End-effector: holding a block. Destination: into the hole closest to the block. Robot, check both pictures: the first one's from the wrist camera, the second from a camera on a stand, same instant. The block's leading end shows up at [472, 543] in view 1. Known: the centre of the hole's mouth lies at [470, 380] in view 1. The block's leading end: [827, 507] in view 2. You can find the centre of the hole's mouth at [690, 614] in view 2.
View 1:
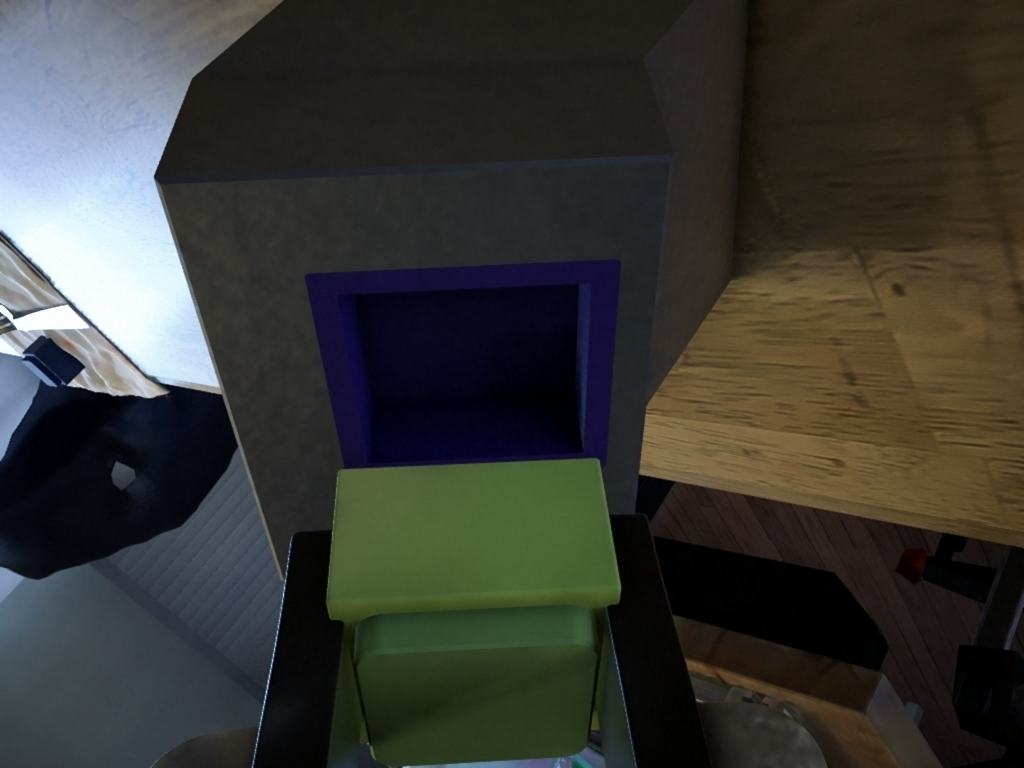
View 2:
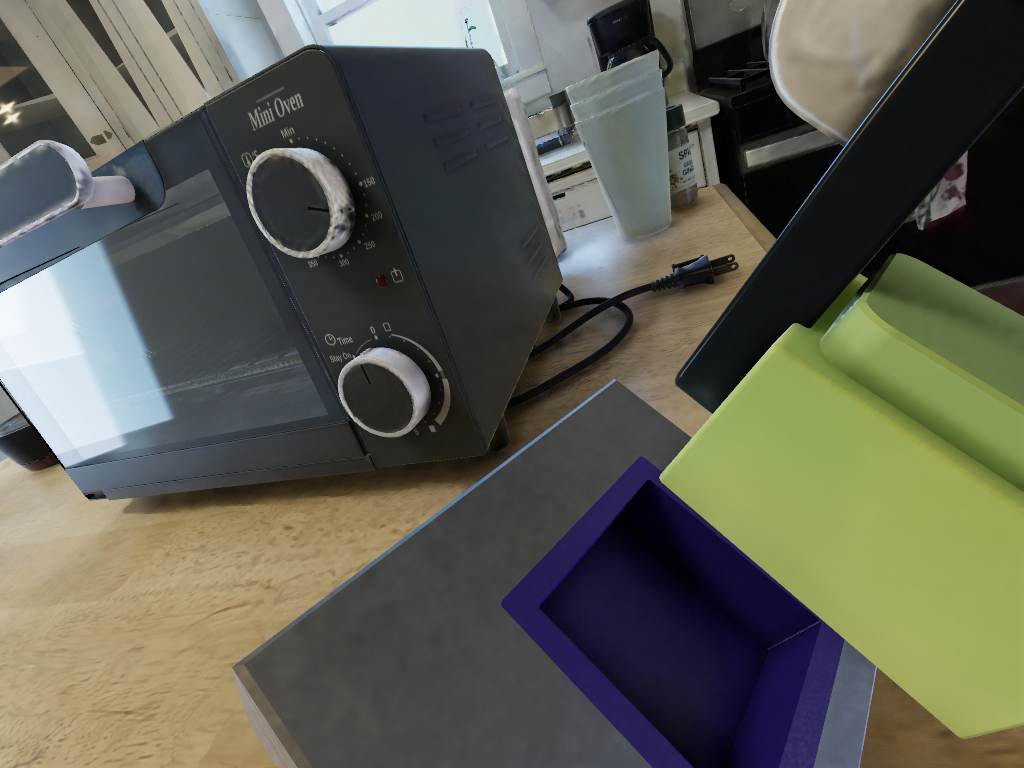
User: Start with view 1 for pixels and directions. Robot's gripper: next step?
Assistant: It's lined up and straight, so guide it straight in.
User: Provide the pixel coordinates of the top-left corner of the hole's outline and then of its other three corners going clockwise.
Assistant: [337, 295], [591, 283], [583, 452], [368, 463]
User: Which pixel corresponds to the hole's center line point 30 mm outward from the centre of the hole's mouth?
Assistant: [475, 536]
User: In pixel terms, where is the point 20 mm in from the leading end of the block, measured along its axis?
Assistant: [478, 679]
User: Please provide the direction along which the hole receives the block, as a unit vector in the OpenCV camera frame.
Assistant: [-0.05, -0.69, 0.72]
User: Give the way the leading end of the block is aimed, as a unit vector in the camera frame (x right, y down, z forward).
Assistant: [-0.06, -0.68, 0.73]
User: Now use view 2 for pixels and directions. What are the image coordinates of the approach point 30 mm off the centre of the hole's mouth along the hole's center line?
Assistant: [824, 515]
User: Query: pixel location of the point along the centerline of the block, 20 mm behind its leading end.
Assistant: [988, 388]
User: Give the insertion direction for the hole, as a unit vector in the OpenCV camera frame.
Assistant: [-0.28, 0.70, 0.66]
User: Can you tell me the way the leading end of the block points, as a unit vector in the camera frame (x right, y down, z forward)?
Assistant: [-0.30, 0.70, 0.65]
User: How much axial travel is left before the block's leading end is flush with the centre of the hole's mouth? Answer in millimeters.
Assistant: 31 mm
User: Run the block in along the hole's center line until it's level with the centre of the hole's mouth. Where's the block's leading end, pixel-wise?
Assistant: [688, 611]
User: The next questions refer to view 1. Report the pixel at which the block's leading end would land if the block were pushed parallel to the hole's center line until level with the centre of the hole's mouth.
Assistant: [467, 380]
